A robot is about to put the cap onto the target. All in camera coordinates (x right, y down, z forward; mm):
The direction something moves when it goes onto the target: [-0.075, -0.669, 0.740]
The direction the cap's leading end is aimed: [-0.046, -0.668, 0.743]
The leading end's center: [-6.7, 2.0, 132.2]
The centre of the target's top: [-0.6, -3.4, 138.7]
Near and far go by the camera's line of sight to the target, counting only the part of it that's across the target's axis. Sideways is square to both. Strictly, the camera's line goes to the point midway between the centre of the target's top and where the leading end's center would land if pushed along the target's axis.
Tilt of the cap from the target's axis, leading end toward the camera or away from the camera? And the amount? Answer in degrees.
0°
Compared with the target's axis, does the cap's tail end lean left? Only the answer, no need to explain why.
Yes
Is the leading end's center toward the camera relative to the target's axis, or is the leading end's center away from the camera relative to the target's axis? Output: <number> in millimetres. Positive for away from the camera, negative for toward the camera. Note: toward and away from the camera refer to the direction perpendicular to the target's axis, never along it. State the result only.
-0.6
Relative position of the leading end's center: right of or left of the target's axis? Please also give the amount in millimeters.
Left, 6.7 mm
